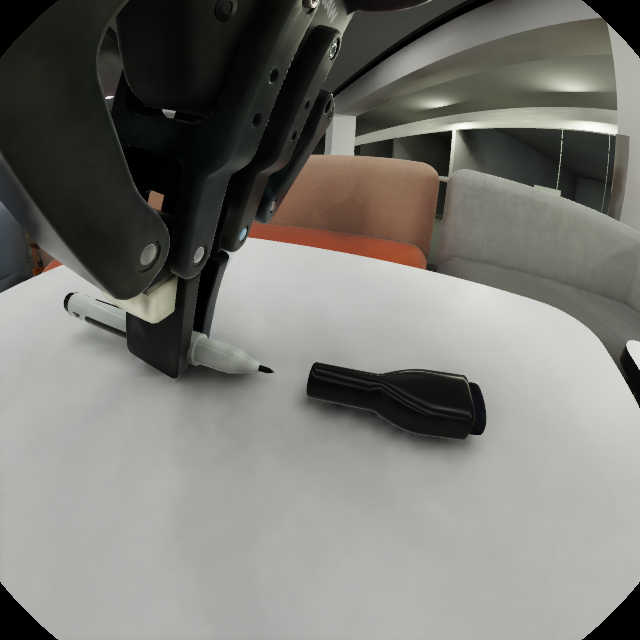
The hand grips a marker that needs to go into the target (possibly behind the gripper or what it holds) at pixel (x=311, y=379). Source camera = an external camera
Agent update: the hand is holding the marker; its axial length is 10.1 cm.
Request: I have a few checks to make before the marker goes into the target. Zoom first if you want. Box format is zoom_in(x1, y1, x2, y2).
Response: zoom_in(190, 300, 350, 460)
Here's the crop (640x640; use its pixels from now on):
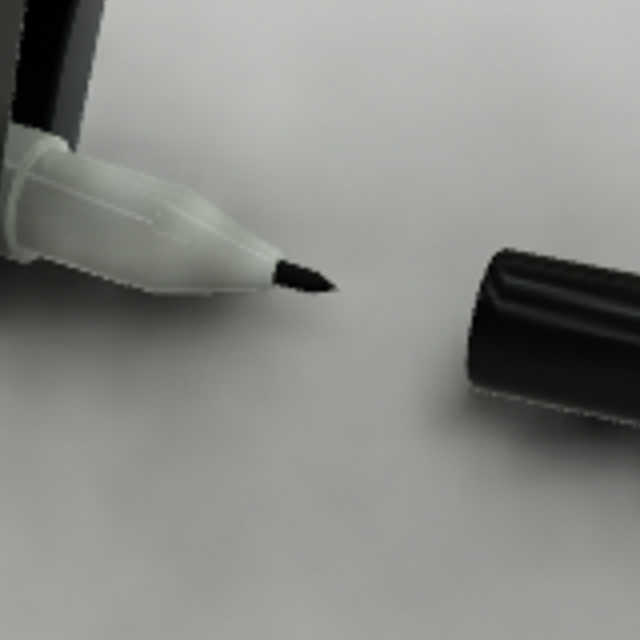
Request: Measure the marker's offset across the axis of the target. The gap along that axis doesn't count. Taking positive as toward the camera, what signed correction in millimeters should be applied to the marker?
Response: +3 mm
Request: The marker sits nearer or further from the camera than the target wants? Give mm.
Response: Further, 3 mm.
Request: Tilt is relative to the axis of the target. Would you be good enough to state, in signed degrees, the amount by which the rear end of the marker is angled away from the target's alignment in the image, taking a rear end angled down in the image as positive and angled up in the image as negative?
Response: -2°
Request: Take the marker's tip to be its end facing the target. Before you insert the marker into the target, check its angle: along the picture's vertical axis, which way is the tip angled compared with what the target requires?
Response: Down
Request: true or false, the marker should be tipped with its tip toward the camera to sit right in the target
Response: true
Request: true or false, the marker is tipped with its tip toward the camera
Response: false
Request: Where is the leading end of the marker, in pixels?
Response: x=339, y=289
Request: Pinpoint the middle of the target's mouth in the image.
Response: x=486, y=317
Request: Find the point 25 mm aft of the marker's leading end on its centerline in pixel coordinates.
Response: x=48, y=202
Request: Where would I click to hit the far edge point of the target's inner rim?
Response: x=498, y=320
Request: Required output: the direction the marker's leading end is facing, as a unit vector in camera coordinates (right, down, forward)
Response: [0.97, 0.23, -0.10]
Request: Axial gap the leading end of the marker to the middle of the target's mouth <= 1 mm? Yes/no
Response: No
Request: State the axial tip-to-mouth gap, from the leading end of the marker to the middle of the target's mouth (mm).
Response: 12 mm
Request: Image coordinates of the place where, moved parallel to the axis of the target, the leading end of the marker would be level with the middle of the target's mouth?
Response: x=494, y=324
